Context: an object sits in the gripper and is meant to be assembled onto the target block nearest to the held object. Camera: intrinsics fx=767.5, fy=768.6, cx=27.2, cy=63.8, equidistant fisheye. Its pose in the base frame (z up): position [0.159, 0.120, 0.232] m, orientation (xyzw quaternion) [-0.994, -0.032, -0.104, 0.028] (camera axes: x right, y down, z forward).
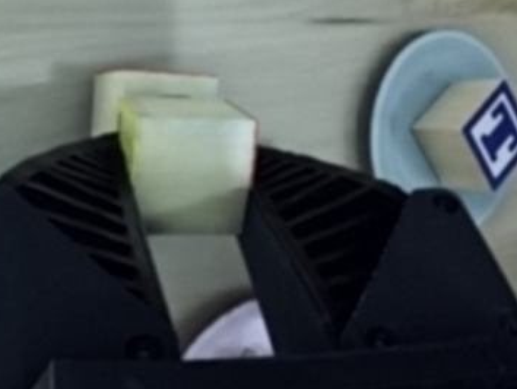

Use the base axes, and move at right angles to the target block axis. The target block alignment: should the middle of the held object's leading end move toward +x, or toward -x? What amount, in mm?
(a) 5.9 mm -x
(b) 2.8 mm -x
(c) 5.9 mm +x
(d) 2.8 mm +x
d
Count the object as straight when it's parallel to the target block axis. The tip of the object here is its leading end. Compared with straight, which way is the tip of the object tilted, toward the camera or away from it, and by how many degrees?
Away from the camera, 9°
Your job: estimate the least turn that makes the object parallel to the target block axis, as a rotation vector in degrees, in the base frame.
[-11, 9, 0]
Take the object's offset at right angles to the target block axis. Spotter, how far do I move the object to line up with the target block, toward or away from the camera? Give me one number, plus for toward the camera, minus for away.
-2.4 mm
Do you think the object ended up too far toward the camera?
Yes
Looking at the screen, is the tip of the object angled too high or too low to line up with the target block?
Too high
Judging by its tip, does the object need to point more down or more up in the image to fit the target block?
down
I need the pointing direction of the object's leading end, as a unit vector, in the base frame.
[0.16, 0.20, -0.97]
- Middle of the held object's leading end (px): (168, 149)
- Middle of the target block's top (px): (170, 124)
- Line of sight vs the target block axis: 23°
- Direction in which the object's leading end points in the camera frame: [-0.03, -0.14, 0.99]
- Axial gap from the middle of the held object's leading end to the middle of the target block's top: 6.4 mm
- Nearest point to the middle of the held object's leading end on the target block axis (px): (179, 124)
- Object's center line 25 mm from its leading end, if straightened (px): (207, 154)
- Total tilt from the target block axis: 15°
